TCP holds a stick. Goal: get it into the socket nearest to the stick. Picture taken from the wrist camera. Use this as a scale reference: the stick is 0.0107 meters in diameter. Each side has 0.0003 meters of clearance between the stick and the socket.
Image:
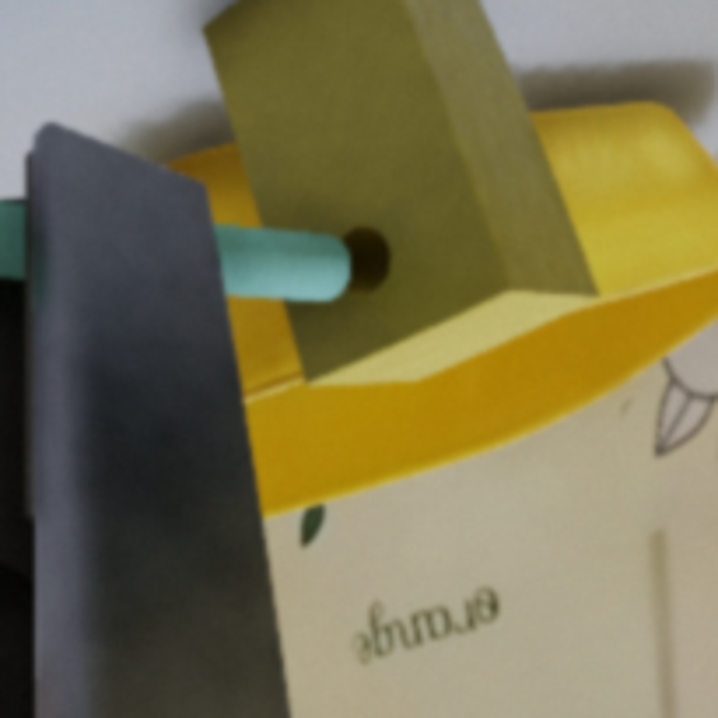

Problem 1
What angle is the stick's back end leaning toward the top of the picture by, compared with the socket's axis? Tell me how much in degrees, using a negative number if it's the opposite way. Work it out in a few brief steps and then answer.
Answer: Leading end at (326, 268)
50 mm back along its center line: (79, 247)
If it were straight, that would be at (97, 243)
The difference has a component of 5.9 px toward the bottom of the picture
At about 7.7 px/mm, that's 5.9 / 7.7 = 0.8 mm
Its back end leans asin(0.8 / 50) = 1° that way, so its leading end points toward the top of the picture
So: -1
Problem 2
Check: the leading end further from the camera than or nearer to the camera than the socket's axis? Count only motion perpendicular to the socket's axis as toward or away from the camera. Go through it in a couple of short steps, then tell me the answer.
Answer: Leading end at (326, 268), socket at (361, 260)
Gap along the axis ≈ 7.1 mm
Pushed straight in, it lands at (351, 270)
Its miss has a component of 9.6 px further from the camera
Scale that way ≈ 4.91 px/mm
Offset = 9.6 / 4.91 = 2.0 mm
So: further
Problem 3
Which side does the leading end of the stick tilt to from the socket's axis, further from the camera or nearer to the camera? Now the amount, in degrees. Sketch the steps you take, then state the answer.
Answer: If it were straight, the stick would be seen about 36° from end-on
It's seen about 40° from end-on
Its back end leans 40 - 36 = 4° further from the camera, so its leading end points nearer to the camera
So: 4° nearer
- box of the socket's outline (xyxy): [334, 226, 390, 294]
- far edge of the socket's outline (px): (334, 257)
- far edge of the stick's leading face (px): (301, 265)
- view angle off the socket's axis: 34°
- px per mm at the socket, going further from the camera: 4.9
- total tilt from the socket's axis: 4°
